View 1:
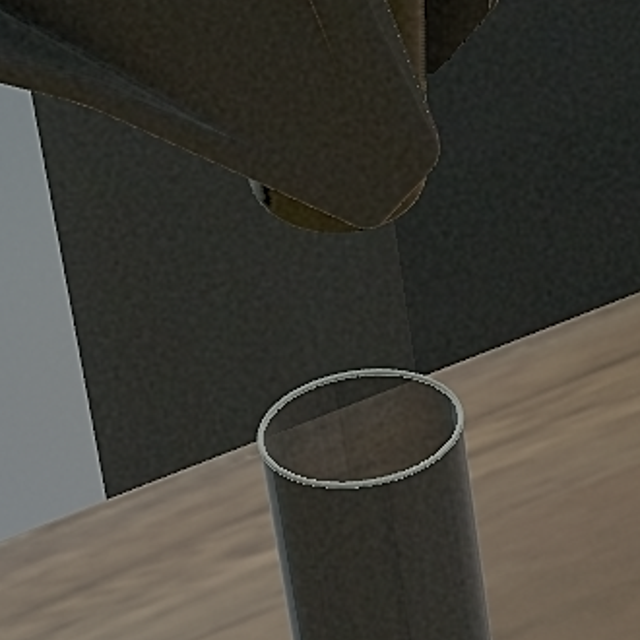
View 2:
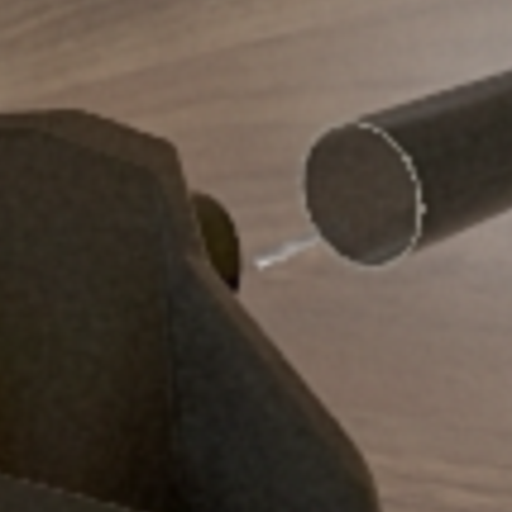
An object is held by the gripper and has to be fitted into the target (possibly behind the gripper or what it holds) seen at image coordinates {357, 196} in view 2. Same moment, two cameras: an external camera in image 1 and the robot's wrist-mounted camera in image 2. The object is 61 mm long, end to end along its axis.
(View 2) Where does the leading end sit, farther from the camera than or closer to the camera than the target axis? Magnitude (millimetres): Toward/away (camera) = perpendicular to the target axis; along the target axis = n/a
farther, 2 mm
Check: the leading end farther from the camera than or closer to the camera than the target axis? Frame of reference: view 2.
farther
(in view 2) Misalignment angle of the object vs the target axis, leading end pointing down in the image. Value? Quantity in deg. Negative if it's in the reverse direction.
+14
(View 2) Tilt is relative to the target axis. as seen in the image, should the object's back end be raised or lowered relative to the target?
it should be lowered.
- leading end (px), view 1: (337, 174)
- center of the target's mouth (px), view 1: (359, 425)
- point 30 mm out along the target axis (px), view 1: (316, 143)
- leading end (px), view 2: (195, 260)
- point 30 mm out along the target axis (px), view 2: (176, 265)
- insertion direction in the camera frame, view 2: [0.77, -0.29, 0.57]
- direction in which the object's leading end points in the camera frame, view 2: [0.80, -0.05, 0.59]
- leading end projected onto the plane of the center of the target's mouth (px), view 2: (347, 202)
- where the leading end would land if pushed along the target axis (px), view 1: (374, 416)
